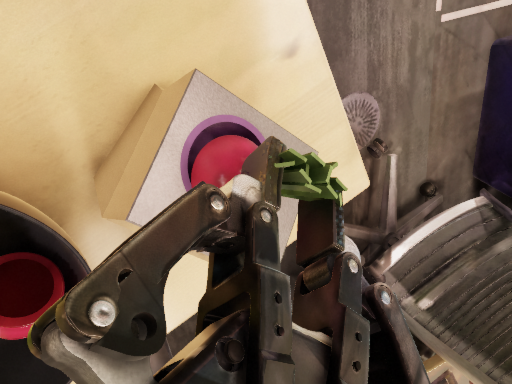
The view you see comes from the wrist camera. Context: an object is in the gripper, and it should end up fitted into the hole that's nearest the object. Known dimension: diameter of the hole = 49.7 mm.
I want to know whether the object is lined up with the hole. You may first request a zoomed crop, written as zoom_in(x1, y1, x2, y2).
zoom_in(140, 80, 380, 320)
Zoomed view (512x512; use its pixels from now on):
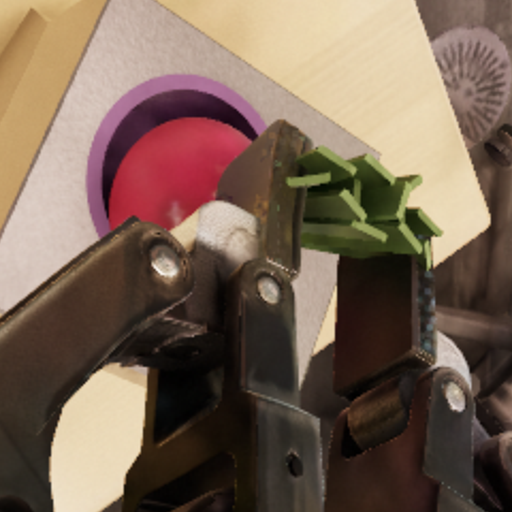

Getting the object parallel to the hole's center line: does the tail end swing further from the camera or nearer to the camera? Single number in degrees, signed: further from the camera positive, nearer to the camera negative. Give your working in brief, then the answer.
Leading end at (198, 214)
50 mm back along its center line: (311, 205)
If it were straight, that would be at (318, 201)
The difference has a component of 7.6 px nearer to the camera
At about 3.9 px/mm, that's 7.6 / 3.9 = 1.9 mm
Its tail end leans asin(1.9 / 50) = 2° that way, so its leading end points further from the camera
Answer: 2

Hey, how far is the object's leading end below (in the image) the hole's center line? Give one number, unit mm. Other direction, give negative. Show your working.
Leading end at (198, 214), hole at (192, 186)
Gap along the axis ≈ 0.9 mm
Pushed straight in, it lands at (196, 214)
Its miss has a component of 27.9 px toward the bottom of the picture
Scale that way ≈ 3.93 px/mm
Offset = 27.9 / 3.93 = 7.1 mm
Answer: 7.1
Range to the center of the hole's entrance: 22.0 cm
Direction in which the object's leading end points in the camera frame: [-0.51, 0.01, 0.86]
